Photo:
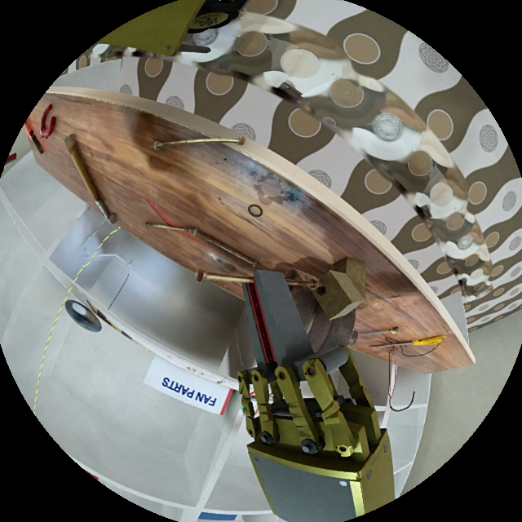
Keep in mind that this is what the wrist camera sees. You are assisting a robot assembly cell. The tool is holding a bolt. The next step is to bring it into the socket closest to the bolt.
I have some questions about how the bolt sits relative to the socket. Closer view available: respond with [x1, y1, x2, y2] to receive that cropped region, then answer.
[250, 230, 350, 330]
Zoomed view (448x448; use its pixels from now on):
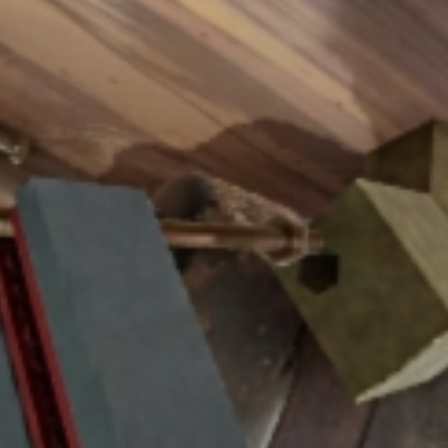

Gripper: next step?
Tilt the bolt's rear end 5 degrees toward the viewer, pivoting on its leading end. Move the bolt 6.1 mm toward the bottom of the picture. Then guide it straight in.

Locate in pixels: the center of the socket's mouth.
(318, 269)

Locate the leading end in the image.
(315, 241)

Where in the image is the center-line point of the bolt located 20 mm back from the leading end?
(262, 238)

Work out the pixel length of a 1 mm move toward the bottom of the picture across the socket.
4.5

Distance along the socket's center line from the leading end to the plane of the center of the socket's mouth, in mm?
2.1 mm

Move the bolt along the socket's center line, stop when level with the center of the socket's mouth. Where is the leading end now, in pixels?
(320, 241)

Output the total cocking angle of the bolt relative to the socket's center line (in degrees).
5 degrees
